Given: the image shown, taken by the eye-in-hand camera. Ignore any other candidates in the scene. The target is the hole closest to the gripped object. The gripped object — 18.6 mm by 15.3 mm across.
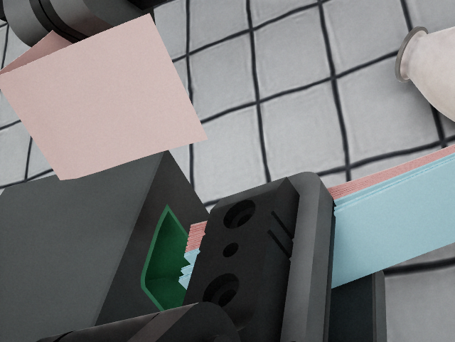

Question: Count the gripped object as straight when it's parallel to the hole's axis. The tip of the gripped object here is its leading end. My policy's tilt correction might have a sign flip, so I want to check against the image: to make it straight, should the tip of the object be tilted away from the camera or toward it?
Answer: The tip should be tilted toward the camera.
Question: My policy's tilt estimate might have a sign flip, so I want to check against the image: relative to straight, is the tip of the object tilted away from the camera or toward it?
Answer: The tip is tilted away from the camera.
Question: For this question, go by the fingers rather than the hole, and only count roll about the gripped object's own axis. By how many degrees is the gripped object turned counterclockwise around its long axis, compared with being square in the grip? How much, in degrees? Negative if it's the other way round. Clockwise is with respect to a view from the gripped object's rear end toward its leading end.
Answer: 0
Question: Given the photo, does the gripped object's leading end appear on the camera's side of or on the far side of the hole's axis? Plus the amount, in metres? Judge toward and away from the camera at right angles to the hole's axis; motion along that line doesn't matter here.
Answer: Camera's side, 0.0026 m
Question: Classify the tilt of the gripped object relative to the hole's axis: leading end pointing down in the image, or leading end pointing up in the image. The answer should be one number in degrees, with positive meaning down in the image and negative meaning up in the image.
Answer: 8
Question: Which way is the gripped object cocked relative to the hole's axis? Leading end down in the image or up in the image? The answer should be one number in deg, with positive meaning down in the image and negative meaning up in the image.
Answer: 8
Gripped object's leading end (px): (205, 275)
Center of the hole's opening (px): (180, 276)
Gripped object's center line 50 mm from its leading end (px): (426, 202)
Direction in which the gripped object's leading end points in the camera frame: [-0.84, 0.35, 0.41]
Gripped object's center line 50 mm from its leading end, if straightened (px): (439, 239)
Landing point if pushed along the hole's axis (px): (175, 280)
